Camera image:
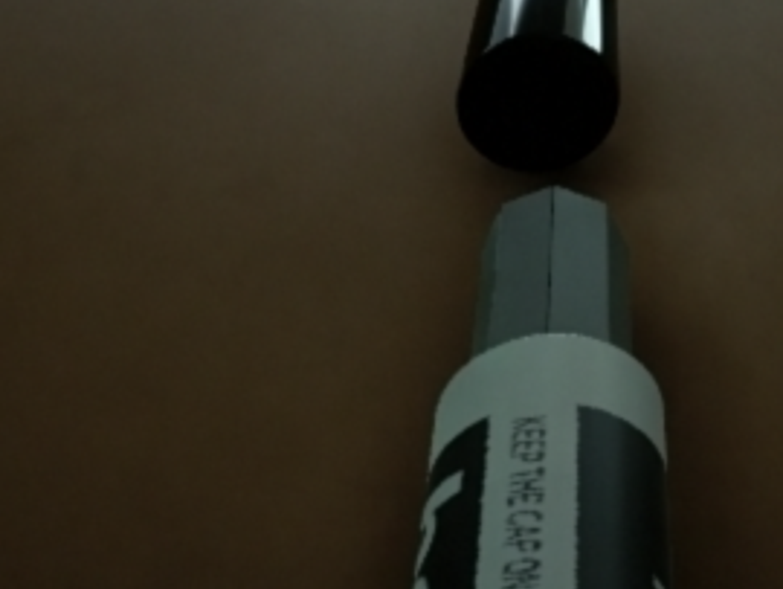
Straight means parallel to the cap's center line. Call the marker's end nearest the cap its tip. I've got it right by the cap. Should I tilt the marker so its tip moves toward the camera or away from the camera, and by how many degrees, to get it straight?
Tip toward the camera, 5°

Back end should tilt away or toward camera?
away

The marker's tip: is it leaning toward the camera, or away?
away

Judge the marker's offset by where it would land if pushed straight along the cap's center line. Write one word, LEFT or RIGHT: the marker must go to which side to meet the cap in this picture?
LEFT

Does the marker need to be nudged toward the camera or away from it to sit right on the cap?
Toward it
